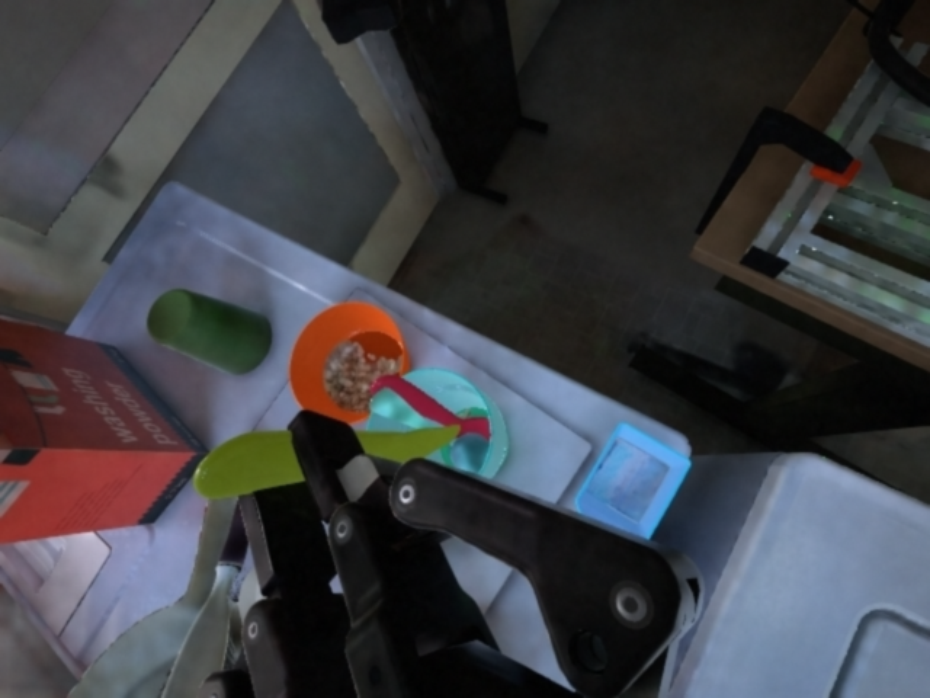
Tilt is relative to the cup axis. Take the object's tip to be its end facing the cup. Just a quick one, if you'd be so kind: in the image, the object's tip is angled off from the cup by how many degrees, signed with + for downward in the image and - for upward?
-6°
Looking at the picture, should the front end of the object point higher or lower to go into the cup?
lower
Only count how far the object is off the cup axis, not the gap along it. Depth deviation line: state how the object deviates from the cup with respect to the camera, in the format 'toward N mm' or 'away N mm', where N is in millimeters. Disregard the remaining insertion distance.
toward 21.2 mm
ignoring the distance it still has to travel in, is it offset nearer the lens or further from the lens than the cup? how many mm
nearer the lens, 21.2 mm
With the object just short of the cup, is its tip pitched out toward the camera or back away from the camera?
Out toward the camera
